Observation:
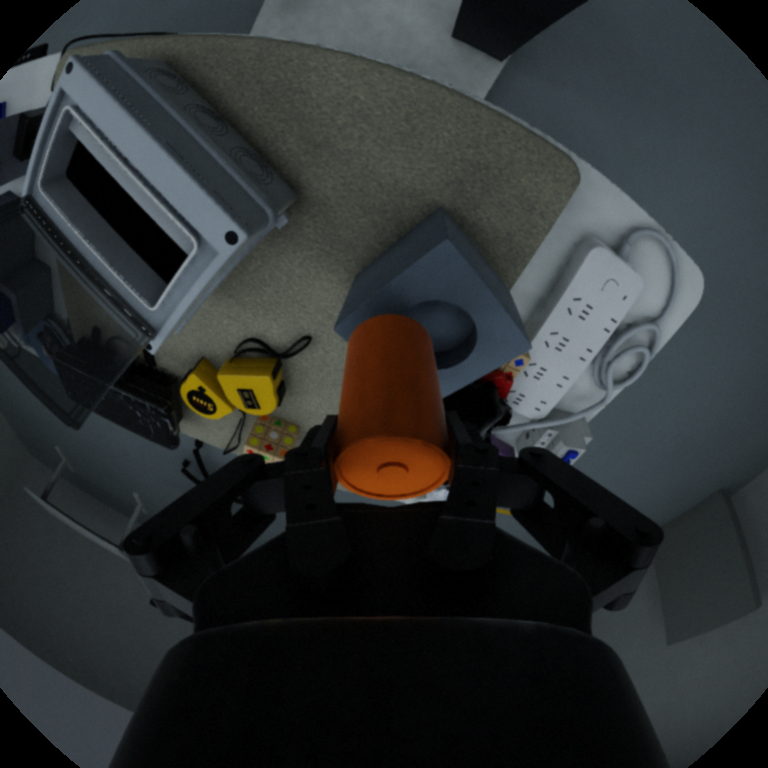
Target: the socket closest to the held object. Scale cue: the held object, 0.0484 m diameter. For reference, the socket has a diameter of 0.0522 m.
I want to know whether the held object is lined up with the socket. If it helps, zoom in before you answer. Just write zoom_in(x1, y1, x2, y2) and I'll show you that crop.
zoom_in(240, 230, 540, 530)
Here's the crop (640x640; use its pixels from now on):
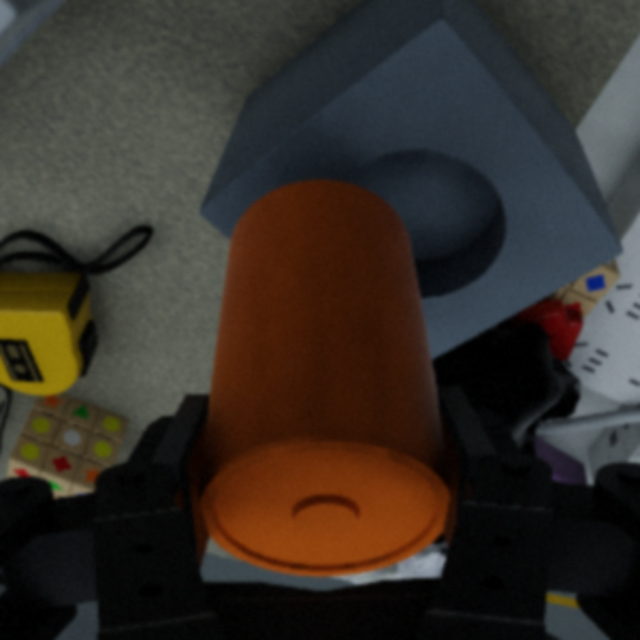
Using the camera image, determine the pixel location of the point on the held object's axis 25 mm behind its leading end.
(321, 319)
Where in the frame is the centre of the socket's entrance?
(416, 229)
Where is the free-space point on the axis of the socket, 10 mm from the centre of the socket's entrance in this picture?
(416, 250)
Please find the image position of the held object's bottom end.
(320, 256)
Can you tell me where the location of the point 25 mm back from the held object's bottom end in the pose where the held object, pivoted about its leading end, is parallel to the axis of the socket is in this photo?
(310, 319)
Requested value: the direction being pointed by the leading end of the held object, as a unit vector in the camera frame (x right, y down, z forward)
[0.00, -0.68, 0.73]
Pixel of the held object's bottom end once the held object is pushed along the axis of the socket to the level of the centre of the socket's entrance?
(326, 213)
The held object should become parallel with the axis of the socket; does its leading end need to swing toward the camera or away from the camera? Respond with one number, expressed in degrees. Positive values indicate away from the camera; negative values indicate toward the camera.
0
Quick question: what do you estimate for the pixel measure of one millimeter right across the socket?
3.4
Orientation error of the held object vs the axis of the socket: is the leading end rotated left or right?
Left
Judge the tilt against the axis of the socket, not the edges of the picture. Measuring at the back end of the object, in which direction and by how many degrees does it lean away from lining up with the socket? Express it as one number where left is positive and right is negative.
-6°
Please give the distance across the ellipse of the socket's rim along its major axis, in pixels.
179
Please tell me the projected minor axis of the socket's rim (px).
146
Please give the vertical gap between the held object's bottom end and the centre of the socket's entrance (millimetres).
20.4
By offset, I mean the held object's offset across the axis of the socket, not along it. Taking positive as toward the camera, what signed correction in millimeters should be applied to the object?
-3.6 mm
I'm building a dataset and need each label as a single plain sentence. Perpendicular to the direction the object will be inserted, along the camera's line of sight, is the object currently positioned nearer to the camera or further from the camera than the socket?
It is positioned nearer to the camera.
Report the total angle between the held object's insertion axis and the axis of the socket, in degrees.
6
